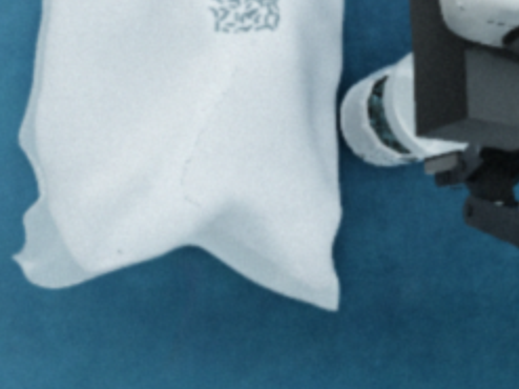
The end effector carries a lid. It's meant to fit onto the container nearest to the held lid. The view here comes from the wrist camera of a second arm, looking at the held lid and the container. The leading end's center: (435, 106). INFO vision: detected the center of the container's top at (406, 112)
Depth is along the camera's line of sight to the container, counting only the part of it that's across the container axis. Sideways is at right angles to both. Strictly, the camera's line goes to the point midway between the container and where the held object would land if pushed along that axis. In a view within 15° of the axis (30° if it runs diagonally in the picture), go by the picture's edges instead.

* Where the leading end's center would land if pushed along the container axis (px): (412, 114)
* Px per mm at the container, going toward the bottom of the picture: 2.0
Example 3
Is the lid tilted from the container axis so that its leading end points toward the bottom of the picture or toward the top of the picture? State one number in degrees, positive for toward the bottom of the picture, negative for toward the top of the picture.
3
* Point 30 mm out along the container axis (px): (432, 103)
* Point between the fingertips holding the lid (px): (444, 105)
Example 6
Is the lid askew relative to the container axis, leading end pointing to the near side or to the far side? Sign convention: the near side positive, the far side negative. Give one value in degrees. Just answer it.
-2
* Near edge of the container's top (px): (367, 126)
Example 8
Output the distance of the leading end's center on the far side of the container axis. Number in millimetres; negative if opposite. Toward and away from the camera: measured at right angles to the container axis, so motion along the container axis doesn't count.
2.6
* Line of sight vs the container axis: 26 deg
